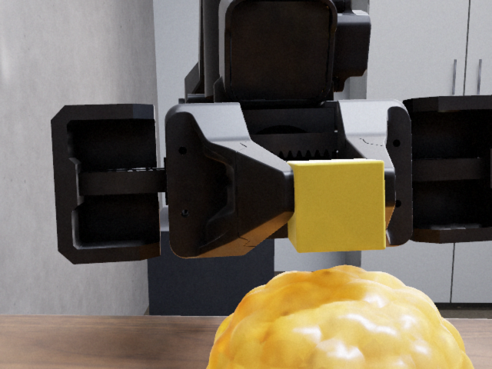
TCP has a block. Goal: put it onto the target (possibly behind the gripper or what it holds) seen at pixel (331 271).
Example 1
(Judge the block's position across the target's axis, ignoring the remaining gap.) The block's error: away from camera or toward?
Toward the camera.

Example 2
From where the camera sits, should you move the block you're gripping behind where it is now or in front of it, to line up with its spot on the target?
Behind

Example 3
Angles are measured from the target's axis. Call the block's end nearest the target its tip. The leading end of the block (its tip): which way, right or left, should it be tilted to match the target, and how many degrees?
Left, 3°

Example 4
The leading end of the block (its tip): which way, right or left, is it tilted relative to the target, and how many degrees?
Right, 3°

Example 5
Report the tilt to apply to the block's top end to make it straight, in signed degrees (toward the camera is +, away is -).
+7°

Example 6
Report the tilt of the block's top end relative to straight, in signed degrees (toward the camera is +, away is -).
-7°

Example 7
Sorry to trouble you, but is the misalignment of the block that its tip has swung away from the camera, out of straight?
No
